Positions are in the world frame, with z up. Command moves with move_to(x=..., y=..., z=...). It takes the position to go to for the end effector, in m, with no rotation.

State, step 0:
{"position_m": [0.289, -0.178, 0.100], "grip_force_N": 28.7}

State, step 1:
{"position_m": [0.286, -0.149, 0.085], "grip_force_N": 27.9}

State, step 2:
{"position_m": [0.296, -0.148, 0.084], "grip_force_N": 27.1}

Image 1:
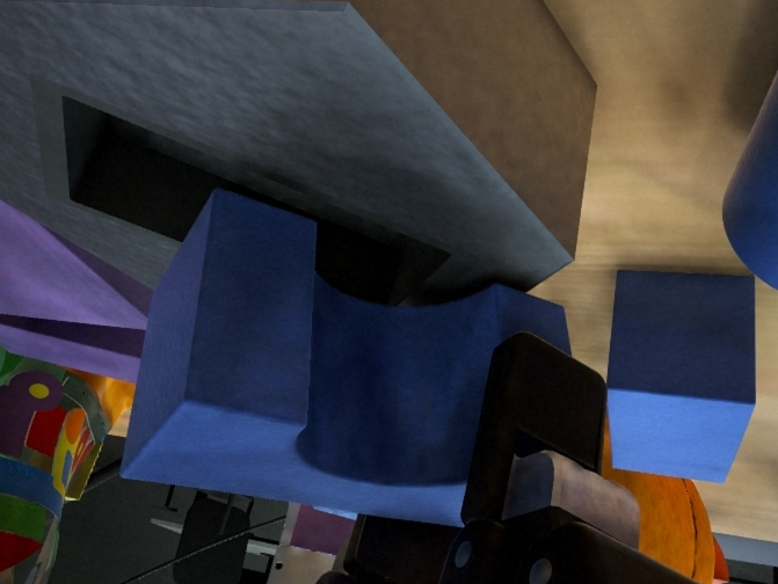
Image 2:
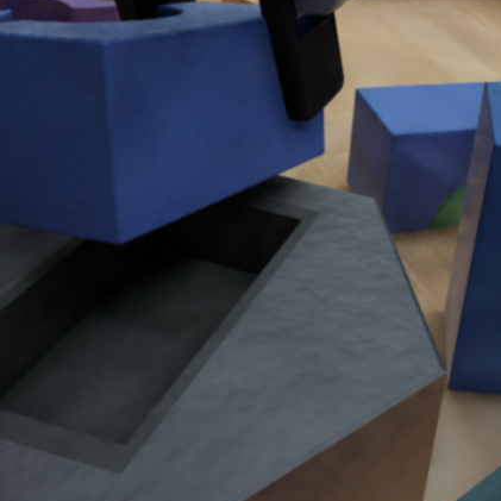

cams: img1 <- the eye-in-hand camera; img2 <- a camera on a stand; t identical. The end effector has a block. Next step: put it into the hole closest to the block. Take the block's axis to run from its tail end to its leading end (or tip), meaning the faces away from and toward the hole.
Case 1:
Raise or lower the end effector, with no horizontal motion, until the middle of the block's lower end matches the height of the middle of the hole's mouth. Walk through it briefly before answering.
Now at [0.296, -0.148, 0.084]
Move by [0.000, 0.000, -0.010]
x: 0.296 + 0.000 = 0.296
y: -0.148 + 0.000 = -0.148
z: 0.084 - 0.010 = 0.074
Answer: move_to(x=0.296, y=-0.148, z=0.074)
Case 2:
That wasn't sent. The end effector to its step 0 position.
move_to(x=0.289, y=-0.178, z=0.100)
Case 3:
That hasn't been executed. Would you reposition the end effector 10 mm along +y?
move_to(x=0.296, y=-0.138, z=0.084)
